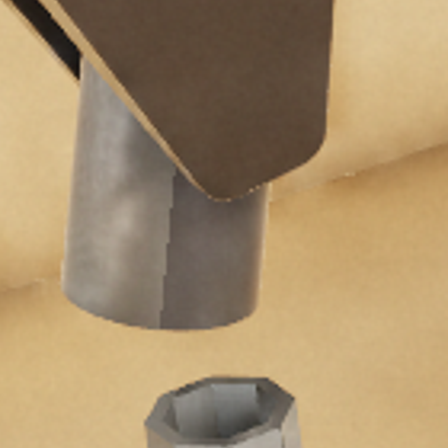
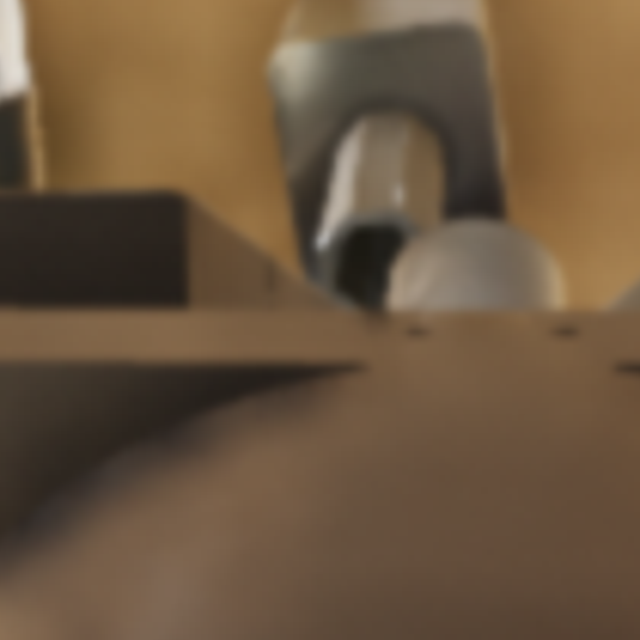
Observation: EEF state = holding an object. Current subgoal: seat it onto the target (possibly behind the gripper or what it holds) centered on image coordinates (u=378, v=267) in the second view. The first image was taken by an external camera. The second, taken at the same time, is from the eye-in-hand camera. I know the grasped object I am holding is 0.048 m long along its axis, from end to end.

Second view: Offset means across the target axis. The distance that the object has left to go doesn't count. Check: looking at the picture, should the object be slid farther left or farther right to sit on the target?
Farther left

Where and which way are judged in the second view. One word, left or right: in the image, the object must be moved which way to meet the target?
left

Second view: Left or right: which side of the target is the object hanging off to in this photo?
right

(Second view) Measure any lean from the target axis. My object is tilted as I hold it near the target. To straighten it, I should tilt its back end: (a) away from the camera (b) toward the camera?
b

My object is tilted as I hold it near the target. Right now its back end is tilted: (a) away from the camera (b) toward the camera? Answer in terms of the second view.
a
